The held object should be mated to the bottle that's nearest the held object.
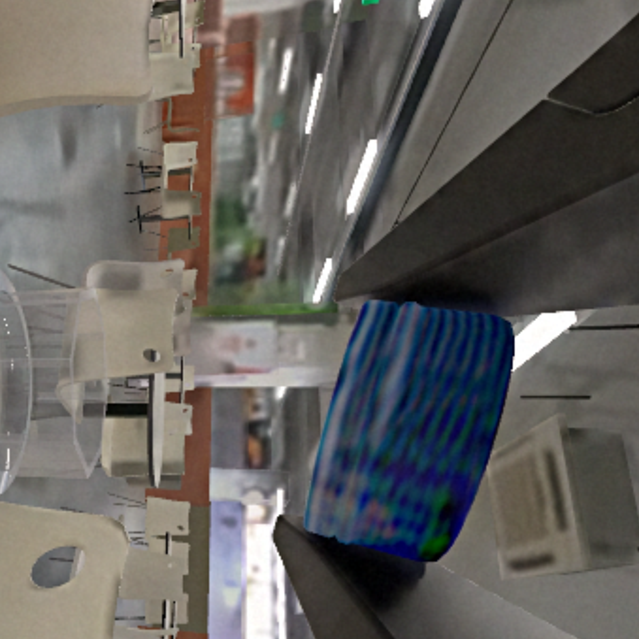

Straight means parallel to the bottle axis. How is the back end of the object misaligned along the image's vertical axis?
Tilted down

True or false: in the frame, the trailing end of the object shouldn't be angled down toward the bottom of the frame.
True

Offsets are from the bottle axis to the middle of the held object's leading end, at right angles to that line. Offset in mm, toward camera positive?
-7.0 mm

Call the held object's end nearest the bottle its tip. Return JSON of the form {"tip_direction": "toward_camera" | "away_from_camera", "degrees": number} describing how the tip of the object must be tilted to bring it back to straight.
{"tip_direction": "toward_camera", "degrees": 15.4}

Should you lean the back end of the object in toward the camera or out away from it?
away

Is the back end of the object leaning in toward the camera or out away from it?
toward

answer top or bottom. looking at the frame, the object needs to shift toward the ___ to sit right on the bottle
top
